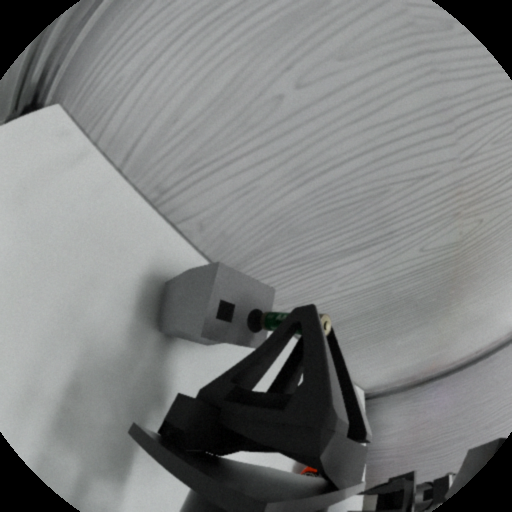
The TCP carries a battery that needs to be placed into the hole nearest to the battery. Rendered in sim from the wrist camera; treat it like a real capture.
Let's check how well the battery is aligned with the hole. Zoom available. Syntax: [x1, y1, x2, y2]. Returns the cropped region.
[210, 290, 310, 390]
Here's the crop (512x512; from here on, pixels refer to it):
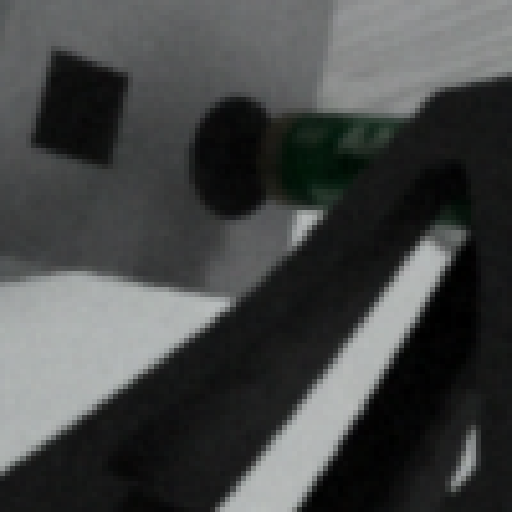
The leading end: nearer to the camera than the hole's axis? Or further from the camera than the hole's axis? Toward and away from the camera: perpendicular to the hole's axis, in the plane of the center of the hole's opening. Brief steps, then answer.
Leading end at (290, 158), hole at (237, 158)
Gap along the axis ≈ 4.7 mm
Pushed straight in, it lands at (266, 156)
Its miss has a component of 28.4 px further from the camera
Scale that way ≈ 5.0 px/mm
Offset = 28.4 / 5.0 = 5.7 mm
Final answer: Further
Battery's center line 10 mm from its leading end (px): (341, 163)
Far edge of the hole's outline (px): (280, 161)
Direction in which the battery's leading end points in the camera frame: [-0.66, 0.14, 0.74]
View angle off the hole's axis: 44°
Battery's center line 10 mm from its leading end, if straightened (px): (343, 161)
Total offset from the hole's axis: 5.7 mm
